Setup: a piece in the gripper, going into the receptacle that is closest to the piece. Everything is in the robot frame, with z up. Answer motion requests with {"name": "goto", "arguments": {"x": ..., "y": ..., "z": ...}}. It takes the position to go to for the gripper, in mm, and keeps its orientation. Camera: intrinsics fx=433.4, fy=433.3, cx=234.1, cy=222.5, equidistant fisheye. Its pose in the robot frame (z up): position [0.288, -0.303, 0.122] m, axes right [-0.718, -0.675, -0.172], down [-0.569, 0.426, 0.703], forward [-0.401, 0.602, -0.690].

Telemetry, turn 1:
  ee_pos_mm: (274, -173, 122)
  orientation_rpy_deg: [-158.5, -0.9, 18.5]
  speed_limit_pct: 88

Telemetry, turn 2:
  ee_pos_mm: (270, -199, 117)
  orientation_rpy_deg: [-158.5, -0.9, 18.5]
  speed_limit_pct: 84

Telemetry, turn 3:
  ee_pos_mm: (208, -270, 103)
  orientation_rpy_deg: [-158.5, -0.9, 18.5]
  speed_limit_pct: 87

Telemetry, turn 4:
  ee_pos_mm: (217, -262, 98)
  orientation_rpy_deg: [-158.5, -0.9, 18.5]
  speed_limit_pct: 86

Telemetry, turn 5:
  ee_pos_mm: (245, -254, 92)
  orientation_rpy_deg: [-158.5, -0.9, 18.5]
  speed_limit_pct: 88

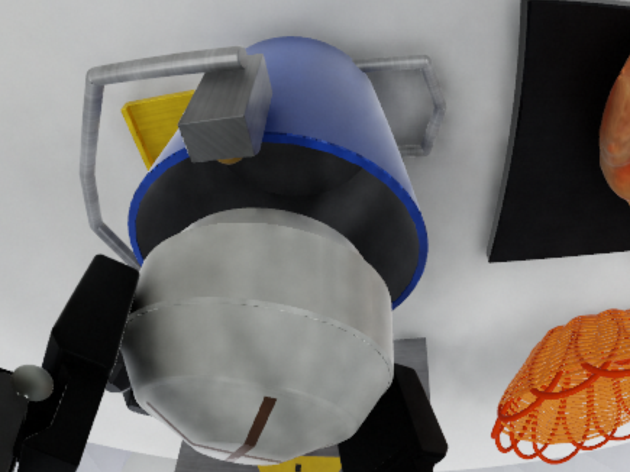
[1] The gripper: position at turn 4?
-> (217, -262, 98)
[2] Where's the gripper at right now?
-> (245, -254, 92)
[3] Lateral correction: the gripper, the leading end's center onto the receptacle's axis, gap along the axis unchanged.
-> {"name": "goto", "arguments": {"x": 239, "y": -249, "z": 92}}
